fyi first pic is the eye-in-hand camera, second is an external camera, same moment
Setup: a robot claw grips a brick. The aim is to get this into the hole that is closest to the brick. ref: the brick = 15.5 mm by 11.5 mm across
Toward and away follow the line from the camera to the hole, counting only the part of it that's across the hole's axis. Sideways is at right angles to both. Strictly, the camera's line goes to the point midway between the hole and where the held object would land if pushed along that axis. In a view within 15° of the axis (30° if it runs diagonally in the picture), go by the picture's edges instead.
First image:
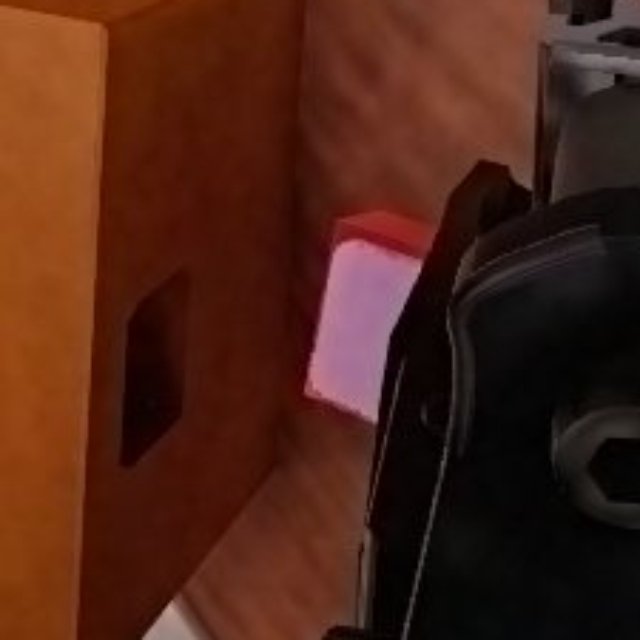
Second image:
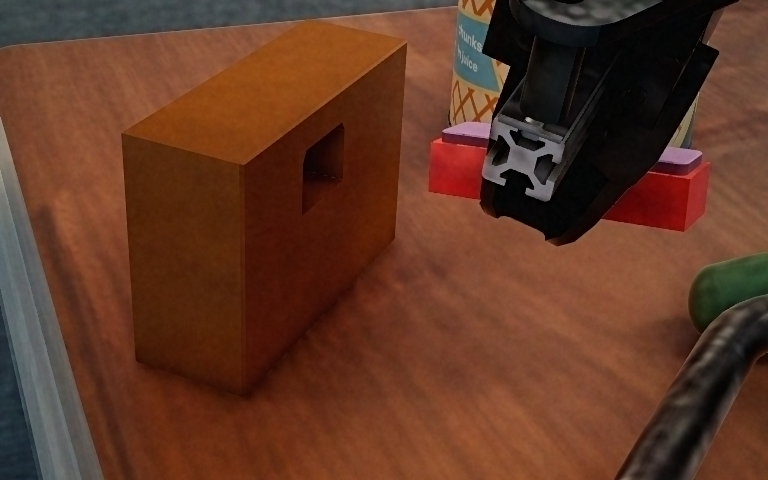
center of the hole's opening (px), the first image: x=156, y=365
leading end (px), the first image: x=338, y=299
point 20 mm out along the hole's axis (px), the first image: x=342, y=421
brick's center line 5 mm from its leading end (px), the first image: x=386, y=317
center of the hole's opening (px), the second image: x=323, y=167
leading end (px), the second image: x=446, y=154
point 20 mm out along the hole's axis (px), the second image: x=421, y=192
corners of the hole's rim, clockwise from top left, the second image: x=303, y=153, x=345, y=119, x=342, y=180, x=301, y=216
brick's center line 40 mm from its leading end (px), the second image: x=654, y=184
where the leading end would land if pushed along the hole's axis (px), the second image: x=353, y=132
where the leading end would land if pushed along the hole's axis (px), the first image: x=152, y=251
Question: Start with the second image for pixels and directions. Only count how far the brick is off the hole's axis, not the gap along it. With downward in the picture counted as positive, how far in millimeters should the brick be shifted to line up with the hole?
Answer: +8 mm
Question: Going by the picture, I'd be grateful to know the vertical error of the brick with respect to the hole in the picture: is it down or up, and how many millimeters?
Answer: Up, 8 mm
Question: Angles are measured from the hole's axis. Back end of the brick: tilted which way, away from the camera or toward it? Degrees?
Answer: Toward the camera, 5°
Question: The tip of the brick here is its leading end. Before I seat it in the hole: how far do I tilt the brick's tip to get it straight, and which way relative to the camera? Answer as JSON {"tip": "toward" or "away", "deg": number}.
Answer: {"tip": "toward", "deg": 5}
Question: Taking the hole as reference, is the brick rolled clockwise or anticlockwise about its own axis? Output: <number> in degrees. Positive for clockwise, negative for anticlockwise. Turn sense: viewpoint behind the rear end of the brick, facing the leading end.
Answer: 13
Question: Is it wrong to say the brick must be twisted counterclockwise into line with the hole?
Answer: No
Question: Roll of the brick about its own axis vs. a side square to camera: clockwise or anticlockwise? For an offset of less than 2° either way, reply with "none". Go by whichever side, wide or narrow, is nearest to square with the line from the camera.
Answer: anticlockwise
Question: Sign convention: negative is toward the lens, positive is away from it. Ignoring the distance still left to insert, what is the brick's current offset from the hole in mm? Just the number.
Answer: 10
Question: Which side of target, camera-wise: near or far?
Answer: Far.
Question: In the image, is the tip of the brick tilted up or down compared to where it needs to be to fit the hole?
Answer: down
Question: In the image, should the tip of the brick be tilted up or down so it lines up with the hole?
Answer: up
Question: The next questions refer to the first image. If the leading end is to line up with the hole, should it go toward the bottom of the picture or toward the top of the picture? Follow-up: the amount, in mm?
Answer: down, 10 mm
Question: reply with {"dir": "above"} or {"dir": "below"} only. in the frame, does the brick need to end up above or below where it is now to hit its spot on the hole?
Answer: {"dir": "below"}
